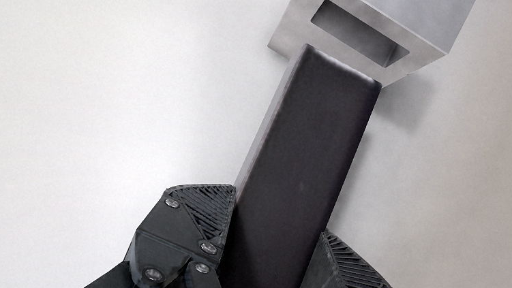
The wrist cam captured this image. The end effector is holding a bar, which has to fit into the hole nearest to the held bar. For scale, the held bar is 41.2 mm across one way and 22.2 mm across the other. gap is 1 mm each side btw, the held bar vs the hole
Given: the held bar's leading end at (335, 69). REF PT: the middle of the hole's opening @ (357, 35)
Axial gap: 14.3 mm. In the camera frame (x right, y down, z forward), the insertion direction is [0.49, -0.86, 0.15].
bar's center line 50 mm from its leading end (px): (295, 165)
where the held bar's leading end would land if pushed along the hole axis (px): (349, 45)
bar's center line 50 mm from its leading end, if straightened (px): (285, 160)
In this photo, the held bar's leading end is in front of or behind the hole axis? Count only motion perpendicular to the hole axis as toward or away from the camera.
behind
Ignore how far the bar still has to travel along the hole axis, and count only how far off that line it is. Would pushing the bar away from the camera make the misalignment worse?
Yes
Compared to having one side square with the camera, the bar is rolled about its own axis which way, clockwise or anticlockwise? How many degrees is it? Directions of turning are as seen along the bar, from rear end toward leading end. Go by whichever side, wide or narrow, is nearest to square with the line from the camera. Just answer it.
clockwise, 15°
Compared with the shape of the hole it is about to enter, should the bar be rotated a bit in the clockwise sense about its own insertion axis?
No
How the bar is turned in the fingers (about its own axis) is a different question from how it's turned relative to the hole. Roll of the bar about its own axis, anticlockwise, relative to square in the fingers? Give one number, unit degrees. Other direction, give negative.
-5
